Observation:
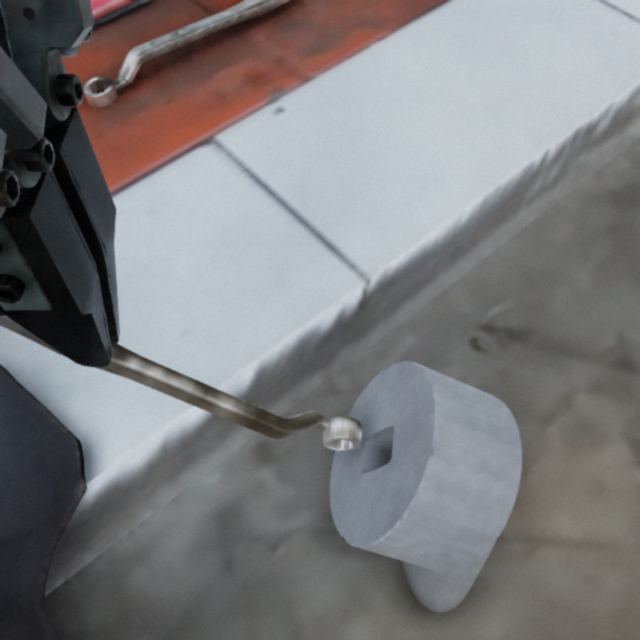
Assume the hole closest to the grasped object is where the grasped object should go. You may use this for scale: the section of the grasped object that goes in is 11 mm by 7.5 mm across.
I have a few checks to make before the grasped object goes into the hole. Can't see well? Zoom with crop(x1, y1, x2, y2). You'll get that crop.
crop(240, 340, 440, 540)
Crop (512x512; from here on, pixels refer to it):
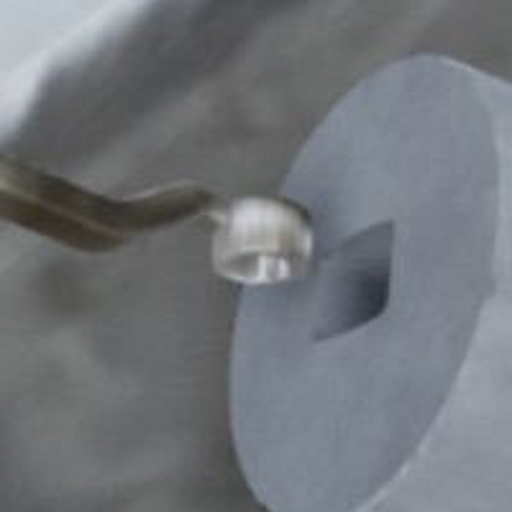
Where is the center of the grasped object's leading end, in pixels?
(302, 255)
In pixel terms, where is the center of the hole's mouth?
(352, 281)
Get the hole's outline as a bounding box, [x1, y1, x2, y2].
[309, 213, 395, 348]
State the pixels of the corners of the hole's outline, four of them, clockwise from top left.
(320, 251), (395, 213), (386, 315), (309, 348)
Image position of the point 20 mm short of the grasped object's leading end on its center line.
(155, 193)
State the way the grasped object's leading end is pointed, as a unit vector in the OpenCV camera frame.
[0.82, 0.41, 0.41]
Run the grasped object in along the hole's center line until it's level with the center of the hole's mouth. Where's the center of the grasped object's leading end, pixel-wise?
(321, 261)
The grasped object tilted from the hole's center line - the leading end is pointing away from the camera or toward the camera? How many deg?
Away, 4.2°
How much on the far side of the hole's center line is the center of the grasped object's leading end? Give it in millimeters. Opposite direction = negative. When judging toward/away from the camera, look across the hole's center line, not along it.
8.4
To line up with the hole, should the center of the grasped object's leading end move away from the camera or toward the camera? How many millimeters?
Toward, 8.4 mm
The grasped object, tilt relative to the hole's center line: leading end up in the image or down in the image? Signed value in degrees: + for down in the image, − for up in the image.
2.5
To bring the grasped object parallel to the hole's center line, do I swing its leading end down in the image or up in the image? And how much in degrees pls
Up, 2.5°
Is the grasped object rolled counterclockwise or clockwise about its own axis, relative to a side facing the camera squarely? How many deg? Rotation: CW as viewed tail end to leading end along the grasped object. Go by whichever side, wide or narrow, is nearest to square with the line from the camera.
Counterclockwise, 28.8°
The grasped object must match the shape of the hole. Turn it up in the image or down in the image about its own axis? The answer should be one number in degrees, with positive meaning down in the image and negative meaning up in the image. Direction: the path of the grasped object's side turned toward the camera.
2.0
